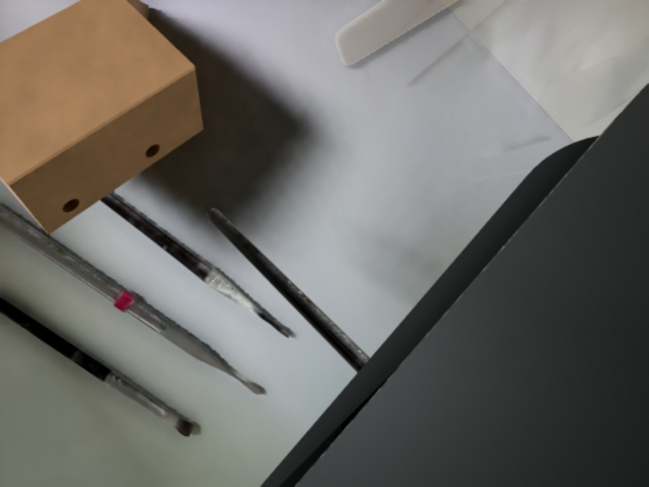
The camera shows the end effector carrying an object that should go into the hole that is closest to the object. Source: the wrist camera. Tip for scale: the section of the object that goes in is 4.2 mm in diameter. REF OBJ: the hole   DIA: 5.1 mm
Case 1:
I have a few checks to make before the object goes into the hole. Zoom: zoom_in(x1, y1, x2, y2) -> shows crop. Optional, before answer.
zoom_in(130, 70, 340, 280)
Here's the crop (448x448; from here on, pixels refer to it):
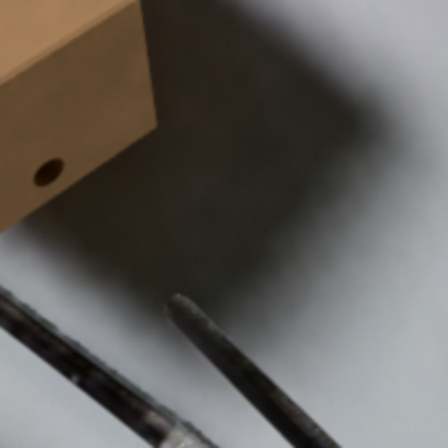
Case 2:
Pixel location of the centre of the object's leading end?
x=170, y=301
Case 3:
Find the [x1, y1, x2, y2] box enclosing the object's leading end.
[159, 290, 181, 312]
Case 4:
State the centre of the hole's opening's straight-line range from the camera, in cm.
17.6 cm
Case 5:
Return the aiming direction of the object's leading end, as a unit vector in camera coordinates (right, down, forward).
[-0.68, -0.62, 0.39]
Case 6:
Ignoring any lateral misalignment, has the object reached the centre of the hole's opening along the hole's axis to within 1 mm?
No
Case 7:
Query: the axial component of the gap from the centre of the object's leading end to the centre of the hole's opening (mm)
27.5 mm
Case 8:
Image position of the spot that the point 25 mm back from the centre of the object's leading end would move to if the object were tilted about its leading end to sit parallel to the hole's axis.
x=297, y=431
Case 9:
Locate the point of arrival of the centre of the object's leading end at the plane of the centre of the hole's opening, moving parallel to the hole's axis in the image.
x=41, y=167
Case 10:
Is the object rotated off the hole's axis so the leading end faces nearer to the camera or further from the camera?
Further
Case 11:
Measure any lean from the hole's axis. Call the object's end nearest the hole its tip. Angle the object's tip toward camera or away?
toward
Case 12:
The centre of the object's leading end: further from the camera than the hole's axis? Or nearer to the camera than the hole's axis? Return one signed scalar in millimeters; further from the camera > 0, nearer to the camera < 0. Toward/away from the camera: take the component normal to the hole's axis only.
-2.3
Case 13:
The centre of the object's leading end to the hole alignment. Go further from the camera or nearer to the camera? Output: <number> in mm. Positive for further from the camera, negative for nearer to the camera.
2.3
